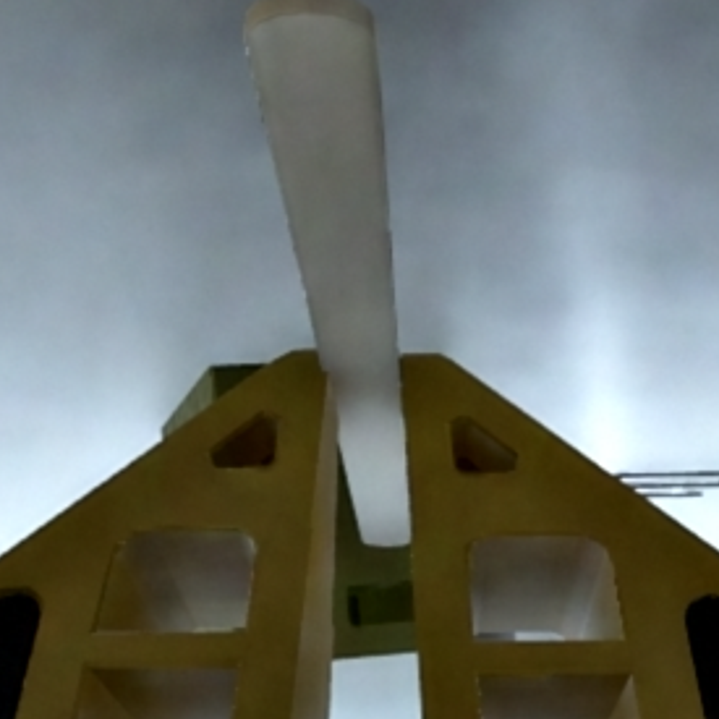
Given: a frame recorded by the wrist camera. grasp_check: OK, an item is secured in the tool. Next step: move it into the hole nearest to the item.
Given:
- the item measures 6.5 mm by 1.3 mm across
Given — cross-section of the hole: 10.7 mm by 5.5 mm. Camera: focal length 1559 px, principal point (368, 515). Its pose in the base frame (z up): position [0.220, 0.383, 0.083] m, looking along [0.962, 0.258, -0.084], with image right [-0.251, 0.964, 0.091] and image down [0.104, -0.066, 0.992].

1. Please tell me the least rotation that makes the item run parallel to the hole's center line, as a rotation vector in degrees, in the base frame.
[0, 7, -16]
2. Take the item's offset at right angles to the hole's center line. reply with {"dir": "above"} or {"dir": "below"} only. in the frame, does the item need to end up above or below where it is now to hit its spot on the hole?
{"dir": "below"}
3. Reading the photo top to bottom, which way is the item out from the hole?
Toward the top
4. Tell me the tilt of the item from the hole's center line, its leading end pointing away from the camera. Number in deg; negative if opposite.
15
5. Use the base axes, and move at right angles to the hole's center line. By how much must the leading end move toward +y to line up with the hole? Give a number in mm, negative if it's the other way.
-0.2
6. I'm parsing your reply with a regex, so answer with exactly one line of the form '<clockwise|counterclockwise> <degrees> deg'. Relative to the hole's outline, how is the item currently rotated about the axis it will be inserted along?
clockwise 6 deg
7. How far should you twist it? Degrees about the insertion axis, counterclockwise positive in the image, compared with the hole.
+6
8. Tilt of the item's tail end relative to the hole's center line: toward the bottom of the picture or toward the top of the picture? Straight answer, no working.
up
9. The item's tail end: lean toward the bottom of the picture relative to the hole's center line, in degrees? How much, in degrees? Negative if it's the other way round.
-9
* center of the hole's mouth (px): (385, 603)
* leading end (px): (387, 541)
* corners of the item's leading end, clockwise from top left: (366, 536), (407, 536), (407, 546), (366, 545)
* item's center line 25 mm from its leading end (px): (381, 503)
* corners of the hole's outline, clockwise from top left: (345, 586), (421, 580), (425, 620), (349, 626)
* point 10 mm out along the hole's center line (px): (405, 599)
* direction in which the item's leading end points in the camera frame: [0.04, 0.20, 0.98]
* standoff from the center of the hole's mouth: 2.9 mm
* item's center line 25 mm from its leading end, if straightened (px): (441, 522)
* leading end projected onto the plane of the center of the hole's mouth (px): (381, 543)
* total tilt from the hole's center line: 18°
